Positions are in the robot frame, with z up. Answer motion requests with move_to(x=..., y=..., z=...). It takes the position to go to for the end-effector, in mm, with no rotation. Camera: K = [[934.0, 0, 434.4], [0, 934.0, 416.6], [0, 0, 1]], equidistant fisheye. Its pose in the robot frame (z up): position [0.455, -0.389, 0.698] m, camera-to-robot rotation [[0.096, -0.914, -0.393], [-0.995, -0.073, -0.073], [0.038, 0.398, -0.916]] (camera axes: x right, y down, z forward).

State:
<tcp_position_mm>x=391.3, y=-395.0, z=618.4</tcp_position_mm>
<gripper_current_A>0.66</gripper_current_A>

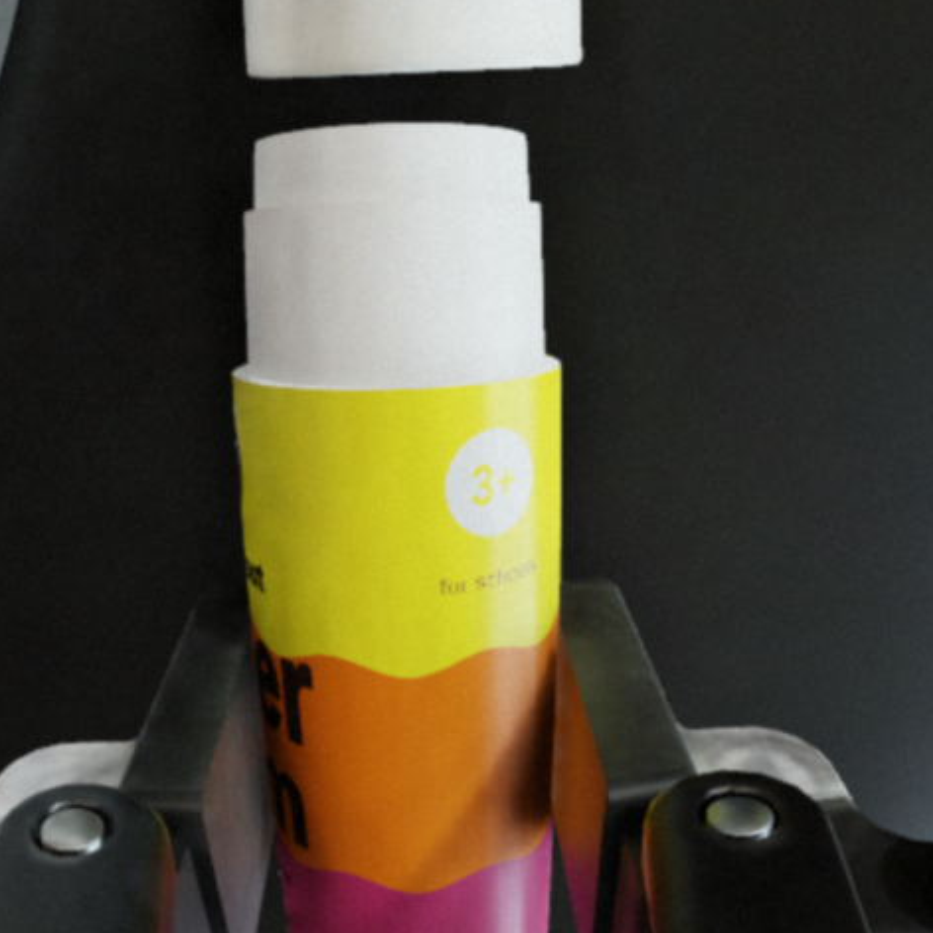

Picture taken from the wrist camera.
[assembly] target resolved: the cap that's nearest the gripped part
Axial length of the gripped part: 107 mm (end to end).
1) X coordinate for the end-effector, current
391.3
